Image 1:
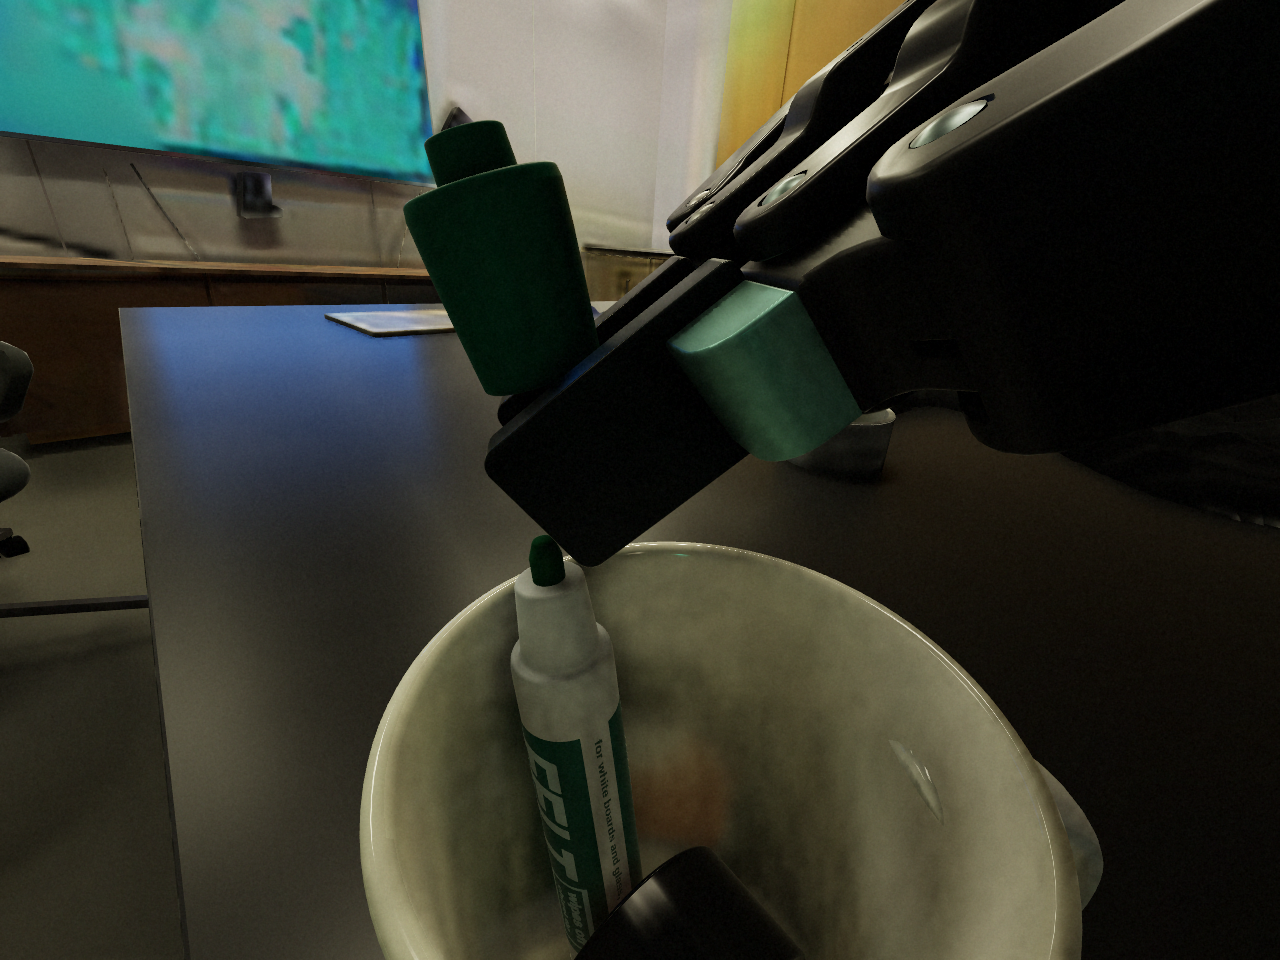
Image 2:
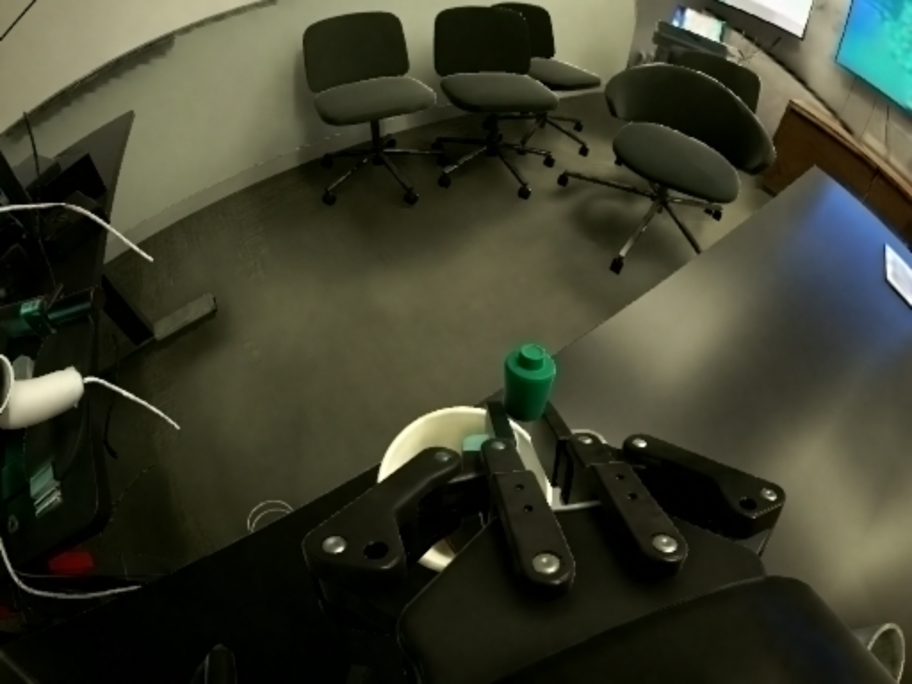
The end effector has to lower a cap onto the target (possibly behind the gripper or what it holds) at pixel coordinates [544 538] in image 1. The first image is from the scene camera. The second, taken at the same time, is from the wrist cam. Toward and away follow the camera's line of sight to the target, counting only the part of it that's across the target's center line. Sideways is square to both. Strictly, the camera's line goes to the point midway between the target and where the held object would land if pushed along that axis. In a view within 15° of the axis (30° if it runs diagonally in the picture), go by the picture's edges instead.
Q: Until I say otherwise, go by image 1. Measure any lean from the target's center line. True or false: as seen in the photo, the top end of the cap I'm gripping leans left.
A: True
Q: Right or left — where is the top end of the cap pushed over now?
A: It is pushed over to the left.
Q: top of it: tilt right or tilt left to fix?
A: right
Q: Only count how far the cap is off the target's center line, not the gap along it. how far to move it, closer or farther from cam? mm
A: closer, 1.8 mm
